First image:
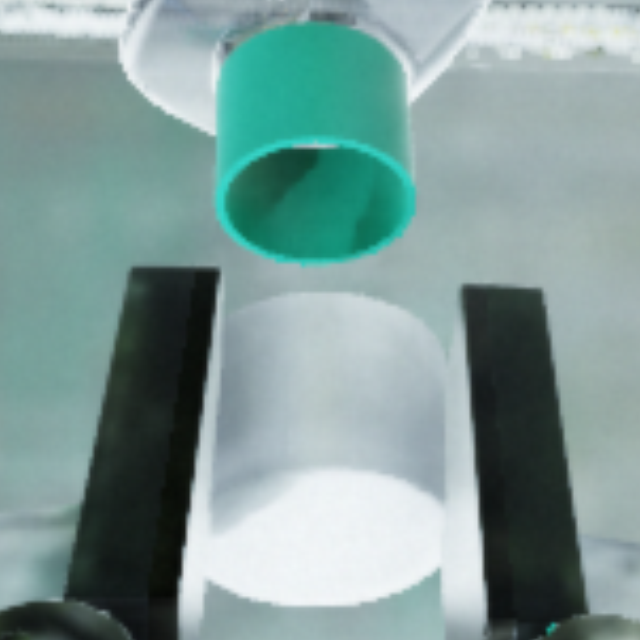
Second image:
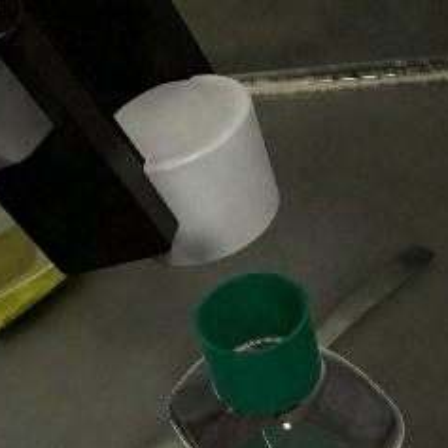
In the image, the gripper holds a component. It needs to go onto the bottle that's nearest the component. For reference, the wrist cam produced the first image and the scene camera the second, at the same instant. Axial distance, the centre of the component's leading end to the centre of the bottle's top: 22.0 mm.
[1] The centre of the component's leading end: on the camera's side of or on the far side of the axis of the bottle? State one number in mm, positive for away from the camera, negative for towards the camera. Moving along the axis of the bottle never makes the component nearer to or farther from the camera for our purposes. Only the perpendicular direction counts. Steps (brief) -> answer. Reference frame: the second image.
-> The second image: leading end at (205, 215), bottle at (250, 312)
The first image: leading end at (318, 371), bottle at (316, 204)
Let g be the gap along the axis, d the offset away from the second image's camera, and s the offset to the right in the second image
s ≈ -2.8 mm
In the second image it looks 16.5 mm out along the axis: 0.73 g + 0.69 d + 0.01 s = 16.5
In the first image it looks 15.2 mm out along the axis: 0.77 g - 0.24 d + 0.59 s = 15.2
Solving: g = 22.1 mm, d = 0.6 mm
=> 0.6
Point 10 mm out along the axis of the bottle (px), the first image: (319, 284)
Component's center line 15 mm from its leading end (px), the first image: (322, 512)
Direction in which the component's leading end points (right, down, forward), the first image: [-0.08, -0.78, 0.62]
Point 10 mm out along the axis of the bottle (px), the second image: (239, 270)
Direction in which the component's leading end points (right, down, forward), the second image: [0.36, 0.67, 0.65]
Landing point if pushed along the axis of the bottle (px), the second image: (233, 313)
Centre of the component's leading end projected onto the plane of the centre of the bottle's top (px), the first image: (312, 186)
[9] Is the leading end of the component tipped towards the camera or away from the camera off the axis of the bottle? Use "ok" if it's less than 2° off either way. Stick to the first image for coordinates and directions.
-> Away
